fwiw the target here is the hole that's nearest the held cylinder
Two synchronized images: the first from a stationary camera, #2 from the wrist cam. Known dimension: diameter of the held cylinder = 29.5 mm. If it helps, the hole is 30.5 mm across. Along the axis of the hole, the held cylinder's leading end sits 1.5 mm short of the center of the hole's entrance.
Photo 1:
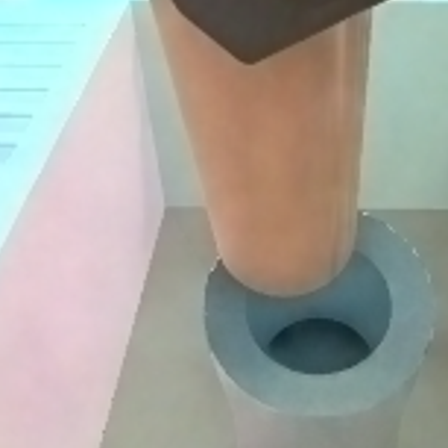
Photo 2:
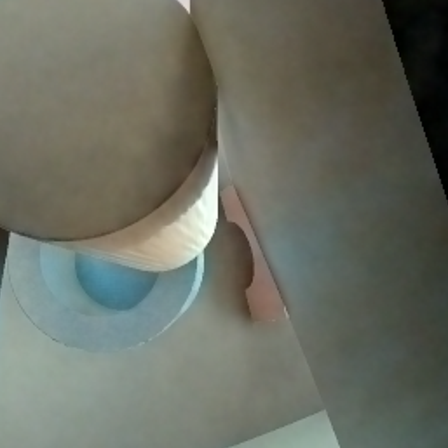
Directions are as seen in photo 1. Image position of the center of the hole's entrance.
x=318, y=305
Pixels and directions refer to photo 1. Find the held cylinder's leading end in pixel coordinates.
x=285, y=233
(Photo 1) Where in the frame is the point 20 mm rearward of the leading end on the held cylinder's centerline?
x=280, y=174
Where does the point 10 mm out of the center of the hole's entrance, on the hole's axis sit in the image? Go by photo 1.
x=318, y=282
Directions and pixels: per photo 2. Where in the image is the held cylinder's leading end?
x=156, y=210
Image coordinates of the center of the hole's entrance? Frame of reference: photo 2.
x=99, y=255
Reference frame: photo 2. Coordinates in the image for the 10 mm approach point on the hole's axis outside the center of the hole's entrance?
x=91, y=253
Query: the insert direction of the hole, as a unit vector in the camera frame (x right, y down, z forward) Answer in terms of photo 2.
[0.19, 0.24, 0.95]
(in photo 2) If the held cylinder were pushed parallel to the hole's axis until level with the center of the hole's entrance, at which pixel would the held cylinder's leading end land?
x=156, y=211
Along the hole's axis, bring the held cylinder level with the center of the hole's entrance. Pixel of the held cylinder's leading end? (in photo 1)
x=286, y=236
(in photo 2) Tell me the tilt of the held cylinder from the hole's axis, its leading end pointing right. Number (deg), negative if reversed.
0
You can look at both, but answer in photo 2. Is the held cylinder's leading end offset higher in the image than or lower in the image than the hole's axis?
higher
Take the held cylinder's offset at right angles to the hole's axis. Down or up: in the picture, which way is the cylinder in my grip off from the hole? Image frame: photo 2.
up
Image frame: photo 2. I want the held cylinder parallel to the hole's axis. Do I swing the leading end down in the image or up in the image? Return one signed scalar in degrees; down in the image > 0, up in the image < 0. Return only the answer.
-1
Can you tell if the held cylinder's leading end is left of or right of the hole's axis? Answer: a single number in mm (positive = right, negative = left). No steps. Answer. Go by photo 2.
14.1
